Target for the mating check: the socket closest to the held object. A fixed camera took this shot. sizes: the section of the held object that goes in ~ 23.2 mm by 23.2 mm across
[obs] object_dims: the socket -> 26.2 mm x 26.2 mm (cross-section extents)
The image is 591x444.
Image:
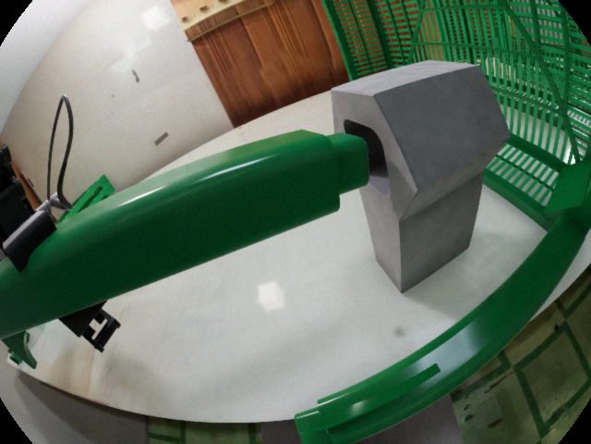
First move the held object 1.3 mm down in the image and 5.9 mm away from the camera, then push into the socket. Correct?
Not yet. Tilt the held object's back end 7° down in the image and 14° away from the camera, pivoting on its leading end. Turn it 2° clockwise, as seen from its back end. Then make that move, and push it straight in.

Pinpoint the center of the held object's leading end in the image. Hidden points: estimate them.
(354, 158)

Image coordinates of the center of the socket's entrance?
(366, 156)

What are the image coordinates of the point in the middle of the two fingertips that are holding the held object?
(58, 280)

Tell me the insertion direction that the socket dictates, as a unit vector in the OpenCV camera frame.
[0.89, -0.45, 0.00]

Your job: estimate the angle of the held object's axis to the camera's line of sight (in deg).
56°

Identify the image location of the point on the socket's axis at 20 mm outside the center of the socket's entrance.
(317, 179)

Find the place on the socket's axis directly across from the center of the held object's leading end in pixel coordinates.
(350, 163)

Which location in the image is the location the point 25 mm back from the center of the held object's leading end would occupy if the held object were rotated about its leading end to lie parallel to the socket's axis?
(285, 191)

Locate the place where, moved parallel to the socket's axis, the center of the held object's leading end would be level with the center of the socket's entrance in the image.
(370, 150)
